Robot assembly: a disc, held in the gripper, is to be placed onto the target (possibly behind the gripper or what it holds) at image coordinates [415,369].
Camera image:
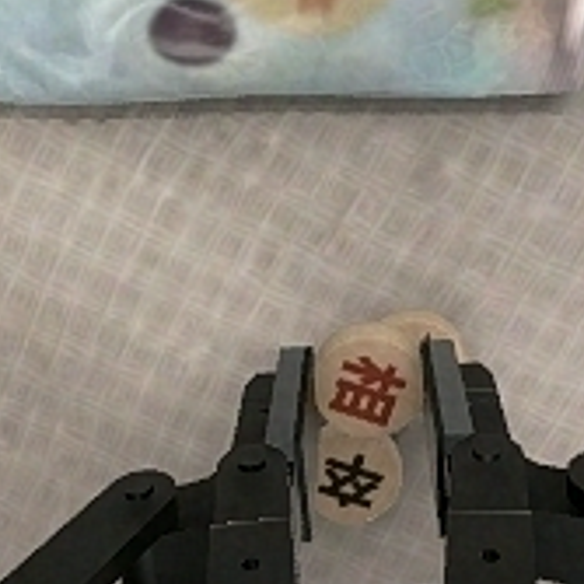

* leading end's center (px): (368,369)
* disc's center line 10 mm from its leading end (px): (368,387)
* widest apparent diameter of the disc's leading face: 107 px
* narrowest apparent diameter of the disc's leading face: 99 px
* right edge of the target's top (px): (466,363)
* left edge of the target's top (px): (365,375)
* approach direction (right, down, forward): [0.03, -0.20, 0.98]
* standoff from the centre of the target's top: 10.0 mm
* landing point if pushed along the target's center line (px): (367,354)

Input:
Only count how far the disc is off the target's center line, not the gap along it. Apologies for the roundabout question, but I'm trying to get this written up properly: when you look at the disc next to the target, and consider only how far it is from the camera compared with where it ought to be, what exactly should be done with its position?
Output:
Move it farther from the camera

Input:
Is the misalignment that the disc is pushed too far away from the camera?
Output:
No

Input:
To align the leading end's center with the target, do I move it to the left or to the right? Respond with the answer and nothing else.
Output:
right
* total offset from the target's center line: 11.5 mm
